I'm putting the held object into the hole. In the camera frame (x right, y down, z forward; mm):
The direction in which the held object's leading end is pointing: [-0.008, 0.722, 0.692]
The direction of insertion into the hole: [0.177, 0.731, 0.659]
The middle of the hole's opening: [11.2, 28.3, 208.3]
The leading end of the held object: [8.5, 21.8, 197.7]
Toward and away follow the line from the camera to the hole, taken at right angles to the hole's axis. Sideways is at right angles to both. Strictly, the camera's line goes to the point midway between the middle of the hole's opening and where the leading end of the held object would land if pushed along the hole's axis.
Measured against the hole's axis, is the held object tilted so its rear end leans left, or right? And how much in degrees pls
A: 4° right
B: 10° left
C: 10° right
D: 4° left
C
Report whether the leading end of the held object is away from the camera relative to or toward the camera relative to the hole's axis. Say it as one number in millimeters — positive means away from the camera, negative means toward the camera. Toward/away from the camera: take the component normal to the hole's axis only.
-3.5
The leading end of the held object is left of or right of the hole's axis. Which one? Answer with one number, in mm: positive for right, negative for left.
-1.0
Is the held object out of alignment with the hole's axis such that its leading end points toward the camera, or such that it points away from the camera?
away
